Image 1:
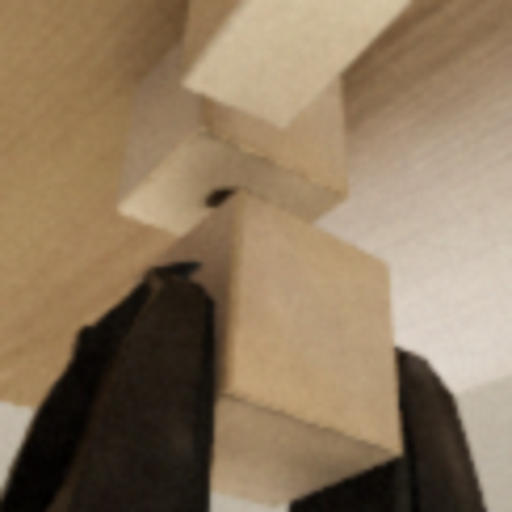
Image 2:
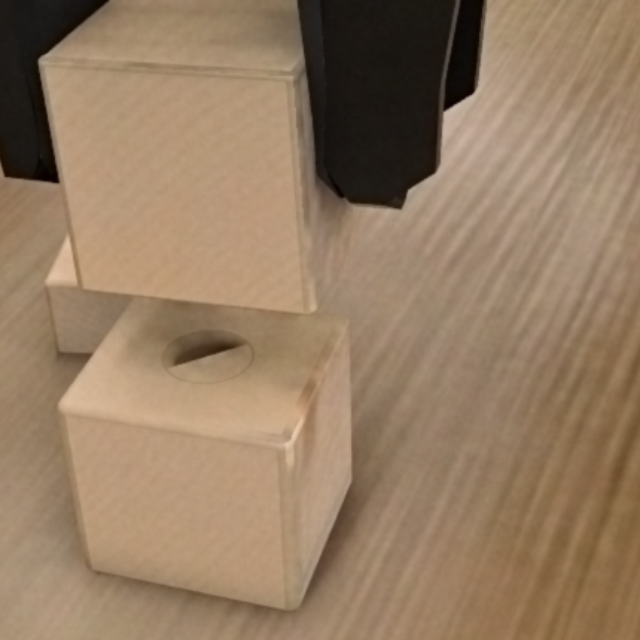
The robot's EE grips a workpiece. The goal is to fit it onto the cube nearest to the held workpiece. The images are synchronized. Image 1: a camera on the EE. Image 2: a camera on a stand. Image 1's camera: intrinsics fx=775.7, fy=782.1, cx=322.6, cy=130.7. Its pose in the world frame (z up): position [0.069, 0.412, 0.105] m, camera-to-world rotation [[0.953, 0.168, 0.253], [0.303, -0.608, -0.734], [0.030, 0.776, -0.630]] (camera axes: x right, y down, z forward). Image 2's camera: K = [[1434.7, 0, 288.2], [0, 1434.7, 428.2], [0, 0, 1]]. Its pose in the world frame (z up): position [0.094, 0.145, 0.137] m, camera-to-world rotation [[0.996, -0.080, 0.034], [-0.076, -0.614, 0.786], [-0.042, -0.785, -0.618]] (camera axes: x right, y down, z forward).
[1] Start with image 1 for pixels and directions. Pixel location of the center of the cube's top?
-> (232, 206)
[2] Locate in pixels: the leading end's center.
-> (262, 269)
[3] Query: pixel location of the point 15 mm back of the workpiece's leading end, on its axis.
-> (259, 356)
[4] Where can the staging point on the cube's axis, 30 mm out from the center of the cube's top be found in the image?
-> (224, 374)
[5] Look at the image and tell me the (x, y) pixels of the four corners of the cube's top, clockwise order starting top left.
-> (110, 213), (202, 129), (355, 199), (256, 267)
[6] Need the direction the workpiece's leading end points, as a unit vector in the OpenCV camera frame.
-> [-0.02, -0.74, 0.67]
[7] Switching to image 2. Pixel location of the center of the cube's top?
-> (208, 356)
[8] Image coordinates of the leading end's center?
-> (235, 245)
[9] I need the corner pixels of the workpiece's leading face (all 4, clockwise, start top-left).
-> (169, 184), (384, 202), (313, 319), (73, 292)
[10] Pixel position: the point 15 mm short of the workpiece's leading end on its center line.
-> (222, 135)
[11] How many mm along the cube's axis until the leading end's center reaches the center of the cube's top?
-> 13.9 mm
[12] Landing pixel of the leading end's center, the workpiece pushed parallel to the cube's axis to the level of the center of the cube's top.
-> (241, 335)
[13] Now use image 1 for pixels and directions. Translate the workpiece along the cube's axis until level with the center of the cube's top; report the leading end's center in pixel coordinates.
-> (264, 197)
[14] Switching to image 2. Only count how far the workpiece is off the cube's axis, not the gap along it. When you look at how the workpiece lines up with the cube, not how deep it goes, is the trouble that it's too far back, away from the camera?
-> Yes
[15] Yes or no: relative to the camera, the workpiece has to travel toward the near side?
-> Yes
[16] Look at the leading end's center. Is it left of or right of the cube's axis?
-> Right
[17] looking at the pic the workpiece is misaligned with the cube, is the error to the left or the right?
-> to the right
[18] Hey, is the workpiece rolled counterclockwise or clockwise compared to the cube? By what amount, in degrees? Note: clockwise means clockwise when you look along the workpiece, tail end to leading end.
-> 1 degree clockwise
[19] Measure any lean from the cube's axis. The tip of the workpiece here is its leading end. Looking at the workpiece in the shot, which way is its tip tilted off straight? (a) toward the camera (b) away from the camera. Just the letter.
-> a
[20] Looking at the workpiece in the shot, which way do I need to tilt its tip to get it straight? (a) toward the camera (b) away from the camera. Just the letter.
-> b
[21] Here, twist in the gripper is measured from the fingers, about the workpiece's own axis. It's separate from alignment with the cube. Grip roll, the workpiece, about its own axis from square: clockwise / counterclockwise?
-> Clockwise
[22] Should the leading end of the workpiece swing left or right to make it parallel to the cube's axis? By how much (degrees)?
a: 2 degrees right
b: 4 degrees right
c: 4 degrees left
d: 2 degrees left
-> d
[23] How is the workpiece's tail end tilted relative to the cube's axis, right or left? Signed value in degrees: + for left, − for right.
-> 2
